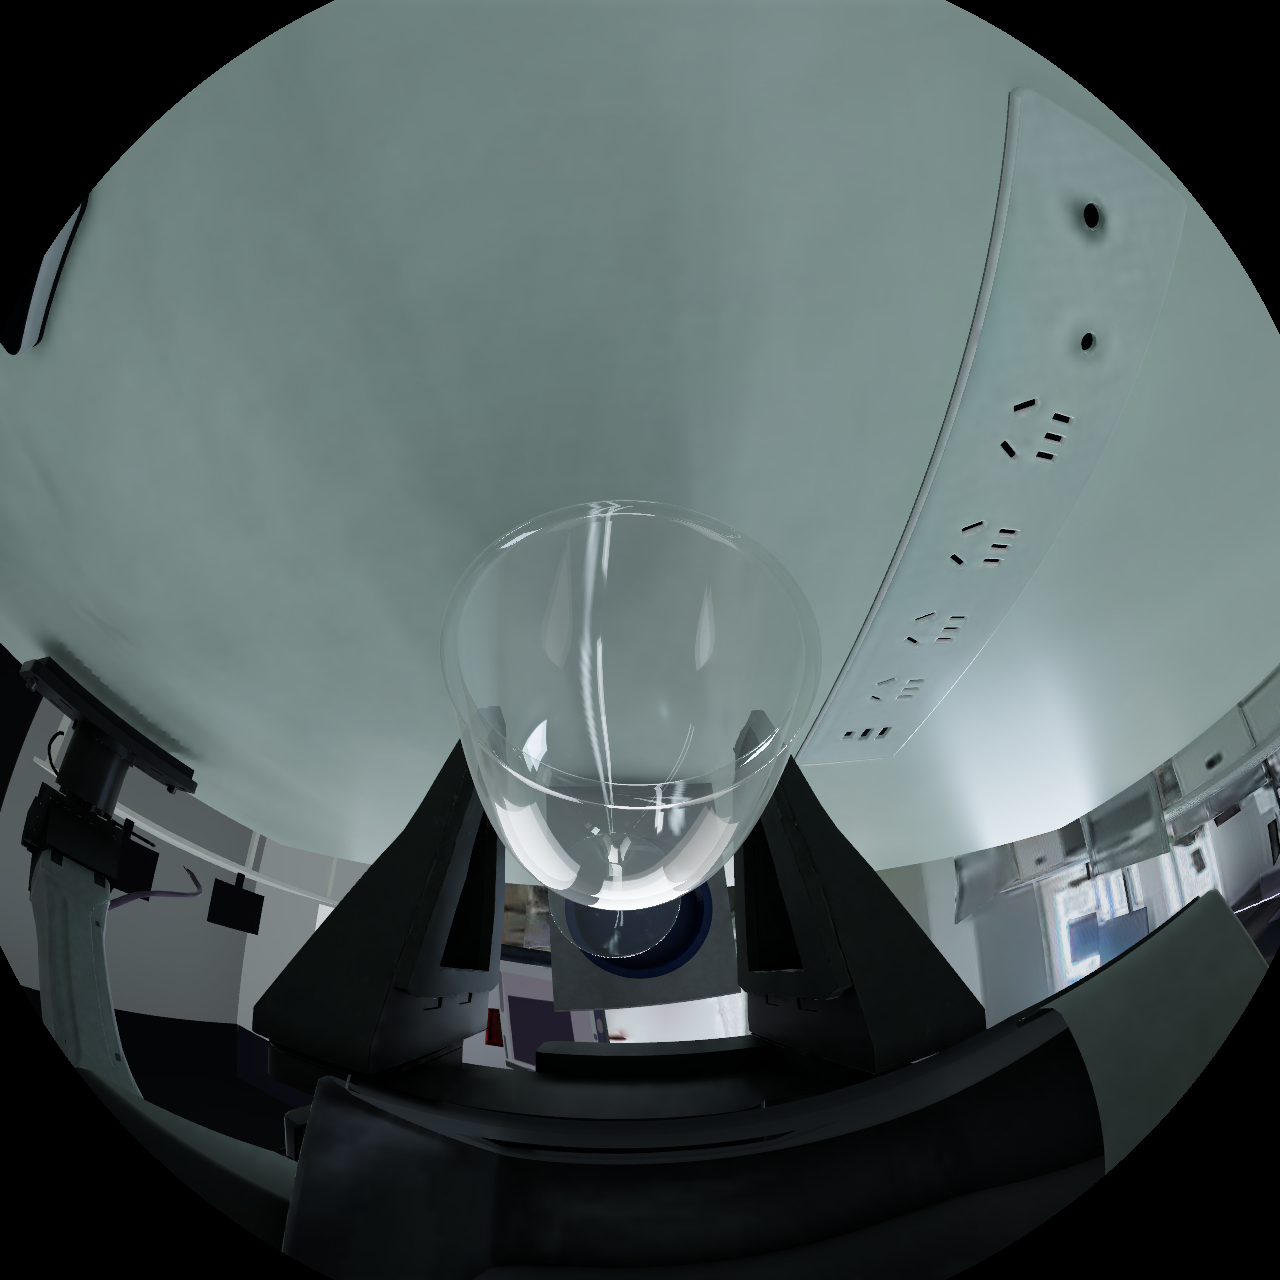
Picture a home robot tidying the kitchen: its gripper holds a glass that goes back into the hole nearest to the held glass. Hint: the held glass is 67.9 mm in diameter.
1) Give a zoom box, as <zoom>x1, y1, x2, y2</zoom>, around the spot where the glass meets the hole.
<zoom>480, 490, 970, 980</zoom>
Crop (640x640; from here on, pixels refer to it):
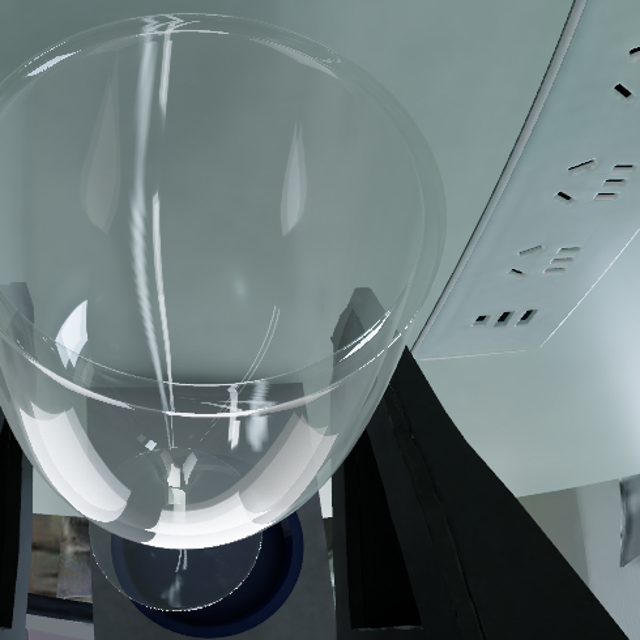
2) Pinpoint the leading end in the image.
(176, 528)
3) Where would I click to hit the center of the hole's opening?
(209, 544)
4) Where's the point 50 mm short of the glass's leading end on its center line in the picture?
(177, 505)
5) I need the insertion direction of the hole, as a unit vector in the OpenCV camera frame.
[-0.16, 0.60, 0.79]
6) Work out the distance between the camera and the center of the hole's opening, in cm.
26.8 cm
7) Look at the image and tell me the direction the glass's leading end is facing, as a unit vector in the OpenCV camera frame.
[-0.06, 0.63, 0.78]
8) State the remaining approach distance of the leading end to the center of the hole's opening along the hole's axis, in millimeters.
Can't tell exactly when looking along the axis: probably 0 to 11 mm. A side view would settle it.
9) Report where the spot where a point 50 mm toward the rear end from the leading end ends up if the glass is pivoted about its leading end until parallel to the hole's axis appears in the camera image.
(193, 509)
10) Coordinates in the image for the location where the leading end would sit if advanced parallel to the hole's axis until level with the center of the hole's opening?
(174, 529)
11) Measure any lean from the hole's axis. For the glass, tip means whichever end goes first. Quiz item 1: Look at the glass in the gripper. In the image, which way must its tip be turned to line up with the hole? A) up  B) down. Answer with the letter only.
A
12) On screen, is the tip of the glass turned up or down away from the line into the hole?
down
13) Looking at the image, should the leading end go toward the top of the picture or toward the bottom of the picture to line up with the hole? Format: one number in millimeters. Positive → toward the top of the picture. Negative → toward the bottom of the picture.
-5.8
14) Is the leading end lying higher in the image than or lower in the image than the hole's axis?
higher
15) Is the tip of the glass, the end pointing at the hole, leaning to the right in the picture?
Yes
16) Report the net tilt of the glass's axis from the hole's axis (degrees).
6 deg
